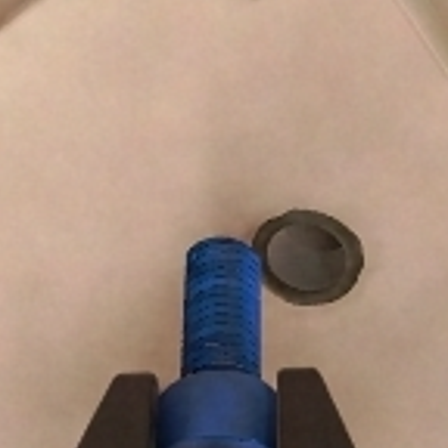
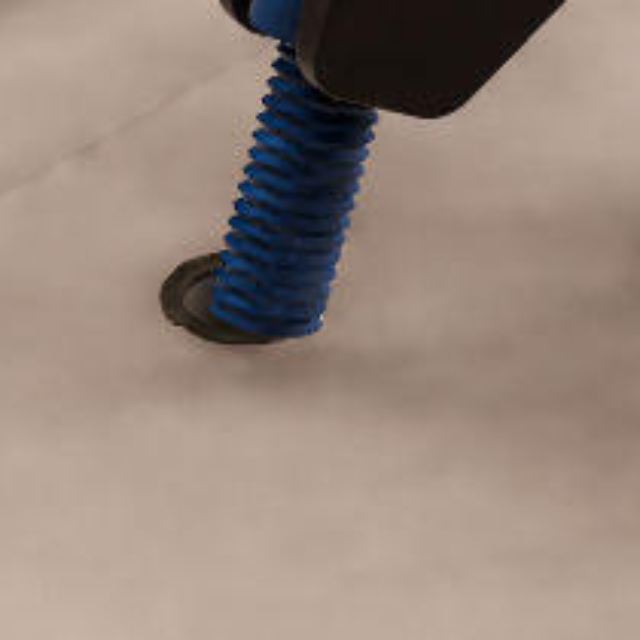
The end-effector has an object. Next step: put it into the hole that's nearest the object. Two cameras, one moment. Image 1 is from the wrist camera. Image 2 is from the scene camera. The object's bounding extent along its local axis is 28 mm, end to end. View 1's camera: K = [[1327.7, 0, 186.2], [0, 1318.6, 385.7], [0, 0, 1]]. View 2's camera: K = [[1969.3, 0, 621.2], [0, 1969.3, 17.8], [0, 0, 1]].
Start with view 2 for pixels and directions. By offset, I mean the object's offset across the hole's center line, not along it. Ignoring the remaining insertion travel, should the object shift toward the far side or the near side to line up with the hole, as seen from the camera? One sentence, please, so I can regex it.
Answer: It should shift toward the far side.
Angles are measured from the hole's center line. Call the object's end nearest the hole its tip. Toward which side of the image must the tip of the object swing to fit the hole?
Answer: Right
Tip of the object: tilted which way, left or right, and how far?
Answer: 12° to the left
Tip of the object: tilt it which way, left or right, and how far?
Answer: 12° to the right
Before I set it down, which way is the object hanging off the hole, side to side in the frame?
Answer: Right
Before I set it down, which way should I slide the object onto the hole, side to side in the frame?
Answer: Left
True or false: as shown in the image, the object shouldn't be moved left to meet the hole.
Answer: False
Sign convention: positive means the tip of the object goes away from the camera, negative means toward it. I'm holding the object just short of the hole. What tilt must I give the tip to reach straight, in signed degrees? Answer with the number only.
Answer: 16
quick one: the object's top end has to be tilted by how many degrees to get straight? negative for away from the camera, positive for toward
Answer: +16°
